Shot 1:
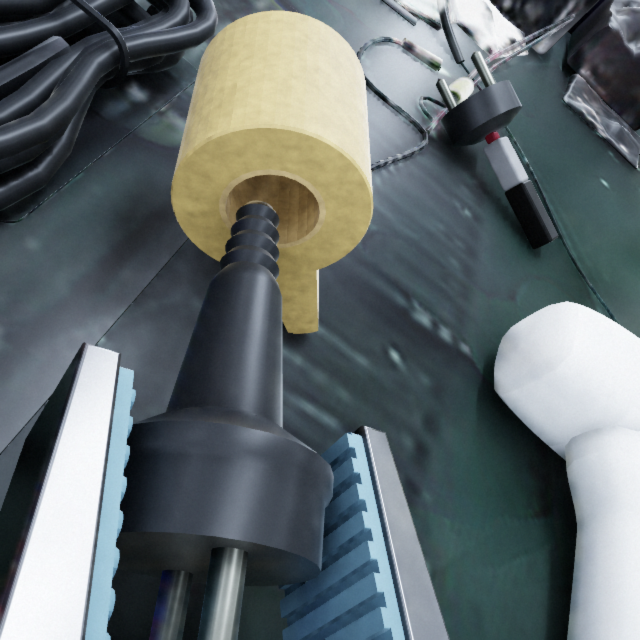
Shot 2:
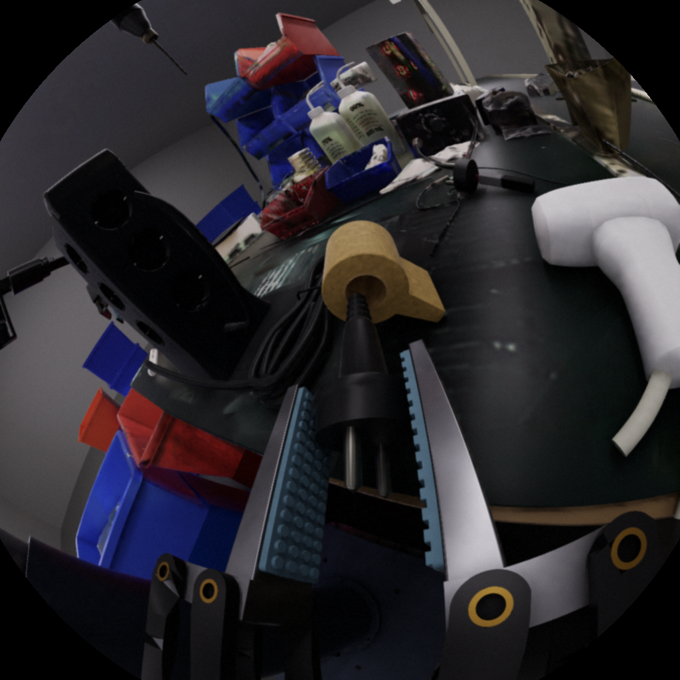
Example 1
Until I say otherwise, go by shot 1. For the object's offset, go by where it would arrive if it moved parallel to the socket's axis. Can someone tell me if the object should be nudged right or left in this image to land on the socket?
It should be nudged right.
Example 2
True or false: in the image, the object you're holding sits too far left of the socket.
True
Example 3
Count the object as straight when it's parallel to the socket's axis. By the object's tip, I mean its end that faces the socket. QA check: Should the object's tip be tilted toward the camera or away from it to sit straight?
The tip should be tilted 3° away from the camera.
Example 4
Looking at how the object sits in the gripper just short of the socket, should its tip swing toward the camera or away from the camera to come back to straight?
Its tip should swing 3° away from the camera.
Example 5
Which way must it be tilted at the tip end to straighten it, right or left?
left
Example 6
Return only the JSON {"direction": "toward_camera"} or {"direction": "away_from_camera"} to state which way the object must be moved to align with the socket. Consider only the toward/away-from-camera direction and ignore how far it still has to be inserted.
{"direction": "away_from_camera"}
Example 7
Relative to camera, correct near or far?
Far
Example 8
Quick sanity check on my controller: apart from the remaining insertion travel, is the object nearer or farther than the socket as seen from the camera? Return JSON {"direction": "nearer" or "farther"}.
{"direction": "nearer"}
